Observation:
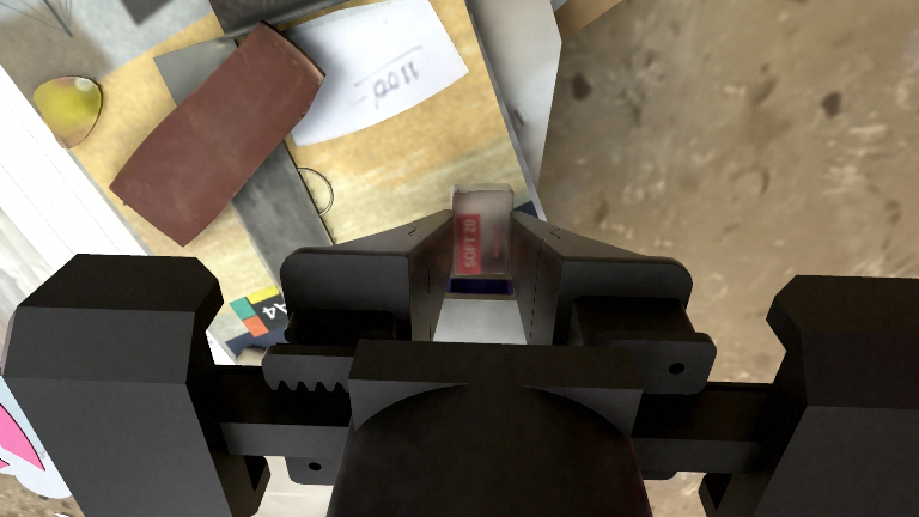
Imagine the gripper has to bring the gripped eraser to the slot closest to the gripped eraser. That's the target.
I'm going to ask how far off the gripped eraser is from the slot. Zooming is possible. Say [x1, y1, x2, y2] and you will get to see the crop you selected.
[440, 140, 600, 300]
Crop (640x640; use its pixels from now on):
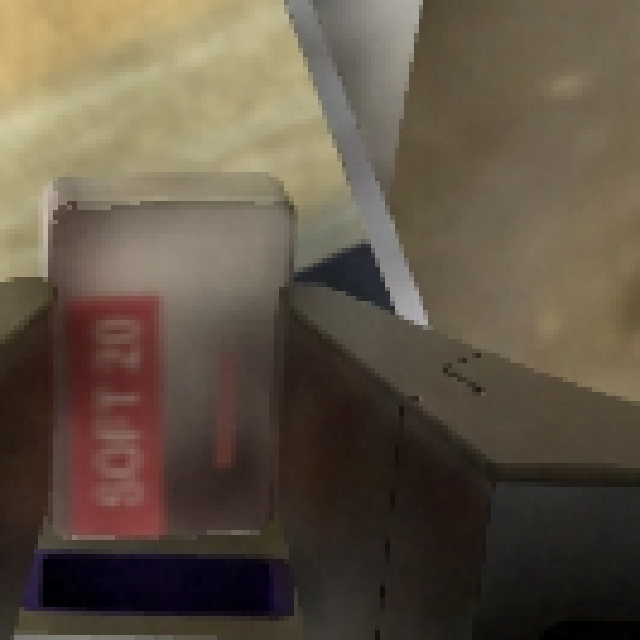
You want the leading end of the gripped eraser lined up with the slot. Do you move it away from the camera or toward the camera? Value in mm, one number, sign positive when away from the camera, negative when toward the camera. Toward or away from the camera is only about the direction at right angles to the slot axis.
0.1
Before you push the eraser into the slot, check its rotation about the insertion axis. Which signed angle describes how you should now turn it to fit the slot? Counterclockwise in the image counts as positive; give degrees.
-7°
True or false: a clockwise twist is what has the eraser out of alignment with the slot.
False
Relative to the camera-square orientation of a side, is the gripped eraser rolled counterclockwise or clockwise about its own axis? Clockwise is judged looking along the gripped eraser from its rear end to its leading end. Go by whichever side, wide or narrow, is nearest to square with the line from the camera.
counterclockwise
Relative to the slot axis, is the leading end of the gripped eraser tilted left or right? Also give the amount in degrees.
0°
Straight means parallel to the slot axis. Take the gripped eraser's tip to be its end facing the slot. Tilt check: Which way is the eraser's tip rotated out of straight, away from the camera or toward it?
The tip is rotated 5° toward the camera.
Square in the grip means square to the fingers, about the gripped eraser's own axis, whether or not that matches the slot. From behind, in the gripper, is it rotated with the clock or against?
against
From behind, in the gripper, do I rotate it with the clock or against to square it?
with
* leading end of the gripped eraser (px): (157, 520)
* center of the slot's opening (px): (156, 583)
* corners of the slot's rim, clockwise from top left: (41, 554), (271, 560), (276, 614), (37, 608)
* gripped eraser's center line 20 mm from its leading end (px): (164, 314)
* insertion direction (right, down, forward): [-0.02, 0.86, 0.52]
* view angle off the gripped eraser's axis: 63°
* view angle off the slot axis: 56°
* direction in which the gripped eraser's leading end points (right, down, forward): [-0.02, 0.90, 0.44]
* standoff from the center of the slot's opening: 6.9 mm
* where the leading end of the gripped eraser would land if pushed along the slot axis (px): (154, 584)
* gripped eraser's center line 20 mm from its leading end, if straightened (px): (165, 323)
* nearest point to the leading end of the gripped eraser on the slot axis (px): (159, 520)
